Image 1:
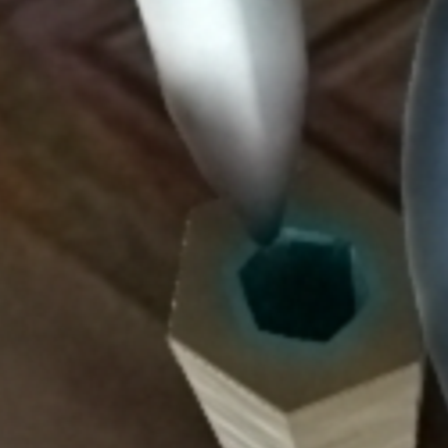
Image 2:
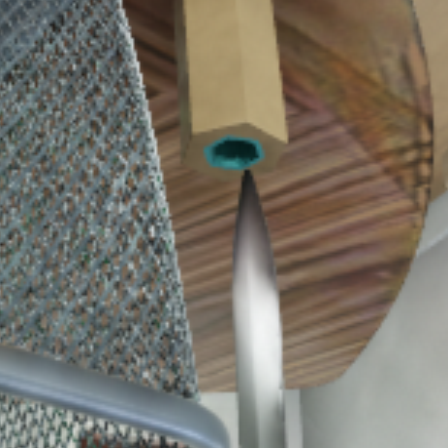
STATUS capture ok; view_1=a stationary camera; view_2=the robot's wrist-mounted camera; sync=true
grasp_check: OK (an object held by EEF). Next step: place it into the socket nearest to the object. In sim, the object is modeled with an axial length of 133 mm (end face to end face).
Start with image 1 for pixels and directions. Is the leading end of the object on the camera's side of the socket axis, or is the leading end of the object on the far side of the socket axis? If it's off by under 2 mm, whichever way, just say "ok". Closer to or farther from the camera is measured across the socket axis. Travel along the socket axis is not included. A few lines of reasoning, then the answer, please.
Image 1: leading end at (265, 240), socket at (305, 284)
Image 2: leading end at (247, 171), socket at (234, 153)
Let g be the gap along the axis, d the offset away from image 1's camera, and s the offset to the right in image 1
s ≈ -2.1 mm
In image 1 it looks 3.6 mm out along the axis: 0.34 g + 0.94 d + 0.03 s = 3.6
In image 2 it looks 3.5 mm out along the axis: 0.82 g + 0.57 d + 0.02 s = 3.5
Solving: g = 2.2 mm, d = 3.1 mm
Answer: Far side
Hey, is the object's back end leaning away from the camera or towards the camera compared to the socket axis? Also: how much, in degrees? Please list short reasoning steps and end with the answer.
If it were straight, the object would be seen about 22° from end-on
It's seen about 27° from end-on
Its back end leans 27 - 22 = 5° away from the camera, so its leading end points towards the camera
Answer: 5 degrees away
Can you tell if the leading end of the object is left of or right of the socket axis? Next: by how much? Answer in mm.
2.1 mm left
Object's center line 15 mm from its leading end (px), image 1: (244, 133)
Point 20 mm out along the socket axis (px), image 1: (285, 175)
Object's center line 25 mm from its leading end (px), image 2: (255, 294)
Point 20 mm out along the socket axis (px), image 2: (240, 246)
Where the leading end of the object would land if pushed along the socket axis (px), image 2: (246, 161)
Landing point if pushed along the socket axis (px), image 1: (267, 251)
